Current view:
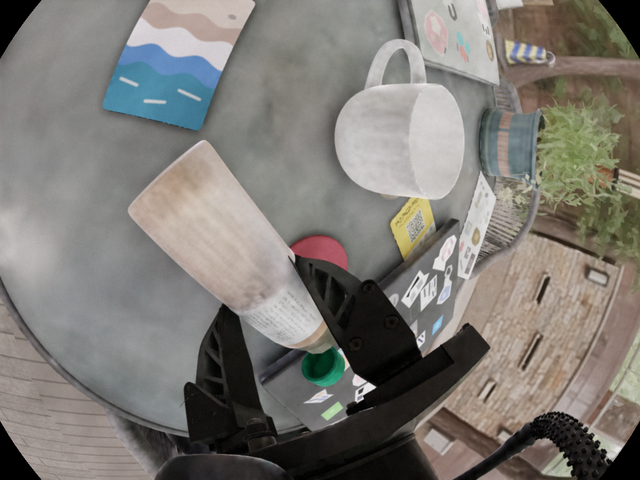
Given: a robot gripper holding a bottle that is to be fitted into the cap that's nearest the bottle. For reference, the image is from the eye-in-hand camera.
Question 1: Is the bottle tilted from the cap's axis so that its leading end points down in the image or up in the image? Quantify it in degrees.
Up, 1°
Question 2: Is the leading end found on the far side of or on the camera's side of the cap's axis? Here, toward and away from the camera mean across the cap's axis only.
Camera's side
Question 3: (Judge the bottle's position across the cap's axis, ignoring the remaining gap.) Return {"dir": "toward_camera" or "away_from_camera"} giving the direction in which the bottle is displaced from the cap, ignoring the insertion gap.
{"dir": "toward_camera"}
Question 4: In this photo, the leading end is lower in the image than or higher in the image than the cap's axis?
Higher
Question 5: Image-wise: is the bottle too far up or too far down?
Too far up
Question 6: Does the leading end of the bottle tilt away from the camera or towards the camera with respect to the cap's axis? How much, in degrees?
Away, 7°
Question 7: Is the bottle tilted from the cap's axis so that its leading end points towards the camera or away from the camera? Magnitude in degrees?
Away, 7°
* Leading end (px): [319, 334]
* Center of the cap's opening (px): [318, 362]
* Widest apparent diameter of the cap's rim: 35 px
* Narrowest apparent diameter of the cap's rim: 27 px
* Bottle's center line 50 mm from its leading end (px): [286, 305]
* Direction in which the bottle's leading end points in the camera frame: [0.46, 0.67, 0.58]
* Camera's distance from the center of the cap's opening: 24.8 cm
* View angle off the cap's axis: 41°
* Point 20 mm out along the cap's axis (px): [307, 353]
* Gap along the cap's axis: 34.3 mm
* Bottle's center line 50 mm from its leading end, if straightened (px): [283, 301]
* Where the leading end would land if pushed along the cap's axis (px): [338, 352]
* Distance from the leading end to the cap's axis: 22.3 mm
